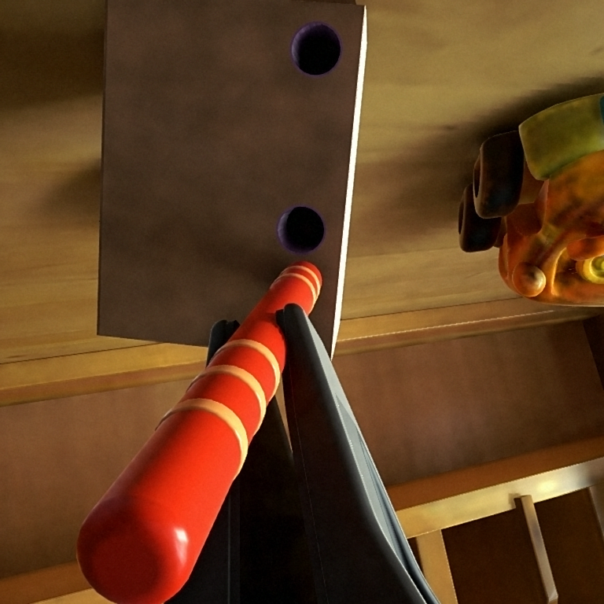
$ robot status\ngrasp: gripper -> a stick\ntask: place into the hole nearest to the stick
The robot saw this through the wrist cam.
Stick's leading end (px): [302, 279]
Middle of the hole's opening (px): [300, 230]
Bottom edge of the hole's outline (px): [300, 253]
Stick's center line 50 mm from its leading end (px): [246, 369]
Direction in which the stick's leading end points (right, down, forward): [0.12, -0.23, 0.97]
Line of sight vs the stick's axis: 13 degrees
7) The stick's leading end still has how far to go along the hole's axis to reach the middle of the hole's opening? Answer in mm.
Hard to tell from nearly end-on: about 0 to 11 mm. A look from the side would settle it.
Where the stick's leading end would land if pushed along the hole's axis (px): [303, 277]
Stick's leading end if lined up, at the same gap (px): [299, 230]
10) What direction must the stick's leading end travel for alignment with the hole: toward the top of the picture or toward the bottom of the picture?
Up
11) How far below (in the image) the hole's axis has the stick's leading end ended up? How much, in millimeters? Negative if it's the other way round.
+8.8
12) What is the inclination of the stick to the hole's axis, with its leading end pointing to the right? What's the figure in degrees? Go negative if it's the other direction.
+1
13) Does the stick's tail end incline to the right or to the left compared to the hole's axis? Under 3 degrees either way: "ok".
ok
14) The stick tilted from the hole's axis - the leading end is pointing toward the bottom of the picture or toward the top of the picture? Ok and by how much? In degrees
Up, 3 degrees
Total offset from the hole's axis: 8.8 mm
